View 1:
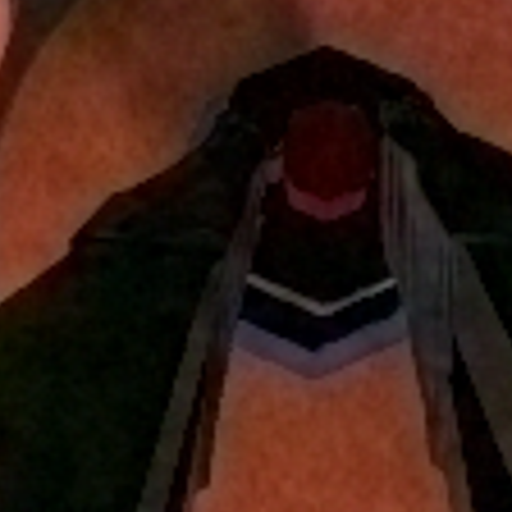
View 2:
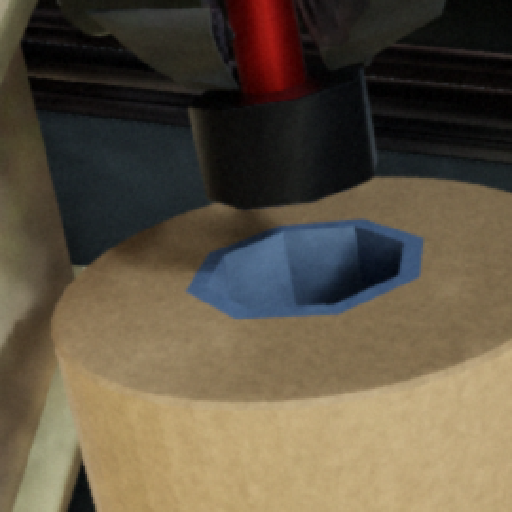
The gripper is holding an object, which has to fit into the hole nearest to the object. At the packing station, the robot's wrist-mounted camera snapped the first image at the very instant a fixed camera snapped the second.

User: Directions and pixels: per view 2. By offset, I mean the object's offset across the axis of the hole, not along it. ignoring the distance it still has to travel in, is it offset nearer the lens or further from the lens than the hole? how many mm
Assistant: further from the lens, 2 mm
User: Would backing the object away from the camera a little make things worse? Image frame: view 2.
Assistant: Yes
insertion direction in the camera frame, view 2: [0.19, 0.94, 0.28]
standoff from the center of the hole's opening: 13 mm
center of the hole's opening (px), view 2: [305, 264]
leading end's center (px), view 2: [292, 180]
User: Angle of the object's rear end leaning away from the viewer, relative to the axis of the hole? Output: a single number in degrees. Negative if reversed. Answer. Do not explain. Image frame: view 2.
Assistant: 2
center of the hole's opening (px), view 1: [314, 213]
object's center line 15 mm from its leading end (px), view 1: [326, 170]
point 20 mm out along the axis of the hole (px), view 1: [320, 199]
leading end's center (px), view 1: [322, 190]
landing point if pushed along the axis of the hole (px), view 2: [306, 259]
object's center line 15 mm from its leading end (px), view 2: [274, 81]
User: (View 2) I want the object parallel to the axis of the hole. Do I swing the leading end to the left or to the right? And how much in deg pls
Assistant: 1° left
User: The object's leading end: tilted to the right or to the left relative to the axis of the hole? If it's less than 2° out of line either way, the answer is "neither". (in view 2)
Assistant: neither
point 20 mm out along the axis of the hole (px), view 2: [283, 136]
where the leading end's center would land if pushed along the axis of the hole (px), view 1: [318, 199]
